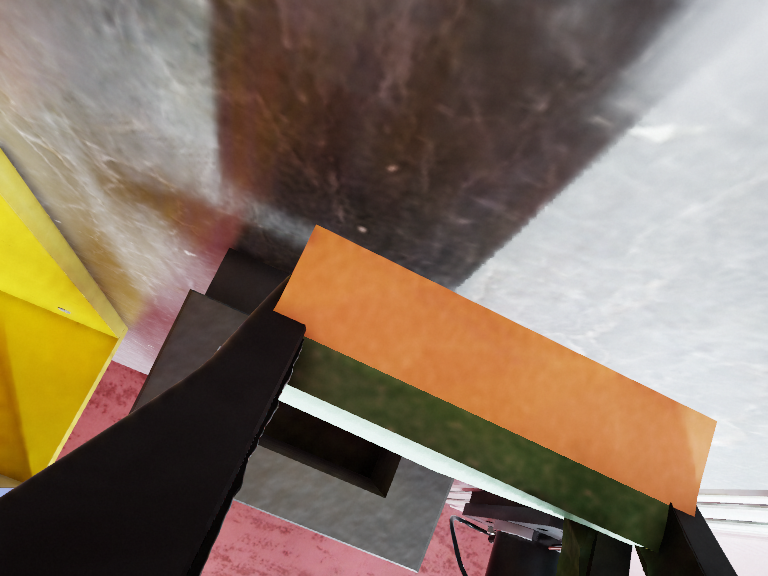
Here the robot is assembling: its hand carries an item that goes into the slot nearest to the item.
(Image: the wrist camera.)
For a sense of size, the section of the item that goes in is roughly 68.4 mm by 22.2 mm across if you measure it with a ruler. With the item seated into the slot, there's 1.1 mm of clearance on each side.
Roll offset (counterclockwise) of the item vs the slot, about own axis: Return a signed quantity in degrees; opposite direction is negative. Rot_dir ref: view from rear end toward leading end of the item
-1

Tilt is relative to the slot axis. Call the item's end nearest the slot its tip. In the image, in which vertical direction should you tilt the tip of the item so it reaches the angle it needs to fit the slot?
Up

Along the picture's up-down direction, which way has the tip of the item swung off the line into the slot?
Downward

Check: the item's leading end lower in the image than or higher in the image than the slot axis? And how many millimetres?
8.9 mm higher

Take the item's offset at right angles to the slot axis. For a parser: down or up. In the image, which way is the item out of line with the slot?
up

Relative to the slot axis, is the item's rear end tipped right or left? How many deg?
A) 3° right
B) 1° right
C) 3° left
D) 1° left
A

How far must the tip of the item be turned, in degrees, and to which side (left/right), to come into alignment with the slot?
3 degrees, right

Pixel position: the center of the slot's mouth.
(302,422)

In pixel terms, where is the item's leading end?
(354,396)

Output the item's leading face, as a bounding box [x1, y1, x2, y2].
[240, 320, 459, 471]

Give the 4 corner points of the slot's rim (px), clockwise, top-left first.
(218,345), (413,429), (385,498), (184,416)

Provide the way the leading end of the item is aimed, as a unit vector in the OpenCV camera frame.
[-0.23, 0.17, 0.96]

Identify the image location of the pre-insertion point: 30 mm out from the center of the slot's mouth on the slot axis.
(308,435)

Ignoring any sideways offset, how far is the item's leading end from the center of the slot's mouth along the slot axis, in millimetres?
Hard to tell when looking along the axis: probably 0 to 13 mm. A side view would settle it.

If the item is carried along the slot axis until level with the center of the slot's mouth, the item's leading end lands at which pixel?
(350,394)

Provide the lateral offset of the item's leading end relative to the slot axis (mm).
18.1
